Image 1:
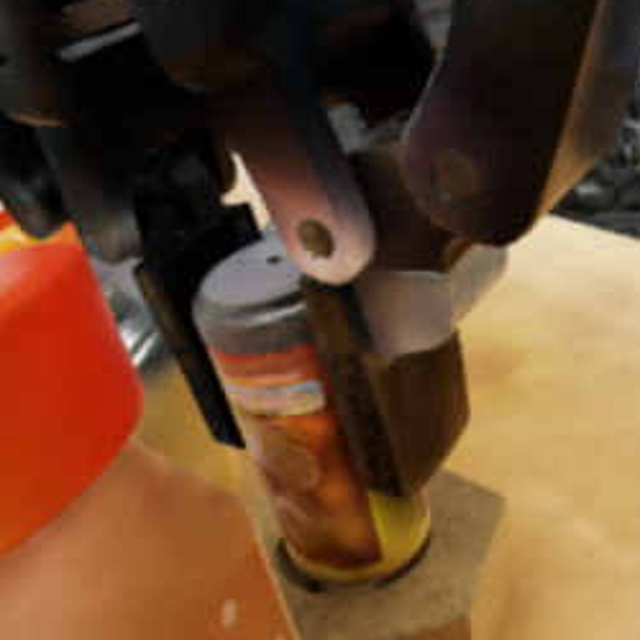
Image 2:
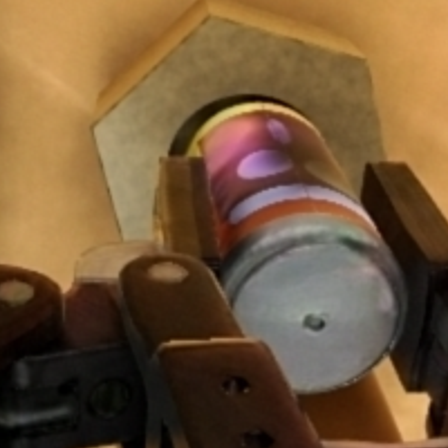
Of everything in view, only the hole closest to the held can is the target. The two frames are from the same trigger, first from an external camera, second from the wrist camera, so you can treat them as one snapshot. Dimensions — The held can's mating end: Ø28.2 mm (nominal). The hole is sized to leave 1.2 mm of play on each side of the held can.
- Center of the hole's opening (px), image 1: [352, 538]
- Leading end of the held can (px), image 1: [360, 532]
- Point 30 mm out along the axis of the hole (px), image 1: [314, 404]
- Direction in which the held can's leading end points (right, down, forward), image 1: [0.32, 0.75, 0.58]
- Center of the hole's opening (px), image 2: [247, 171]
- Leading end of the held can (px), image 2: [255, 168]
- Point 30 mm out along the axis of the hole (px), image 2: [262, 226]
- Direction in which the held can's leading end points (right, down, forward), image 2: [-0.03, -0.28, 0.96]
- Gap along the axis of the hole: 1.2 mm
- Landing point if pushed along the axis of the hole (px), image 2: [255, 166]
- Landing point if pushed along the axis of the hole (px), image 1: [361, 537]
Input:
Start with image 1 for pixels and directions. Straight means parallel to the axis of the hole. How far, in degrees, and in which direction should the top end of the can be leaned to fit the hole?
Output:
3° to the right
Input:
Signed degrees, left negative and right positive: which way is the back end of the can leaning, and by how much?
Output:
-3°
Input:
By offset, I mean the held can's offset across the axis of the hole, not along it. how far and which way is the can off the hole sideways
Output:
1.7 mm right
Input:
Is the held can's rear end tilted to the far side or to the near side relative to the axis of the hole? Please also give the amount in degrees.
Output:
Near side, 5°
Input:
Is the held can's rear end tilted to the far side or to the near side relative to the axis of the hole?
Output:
Near side
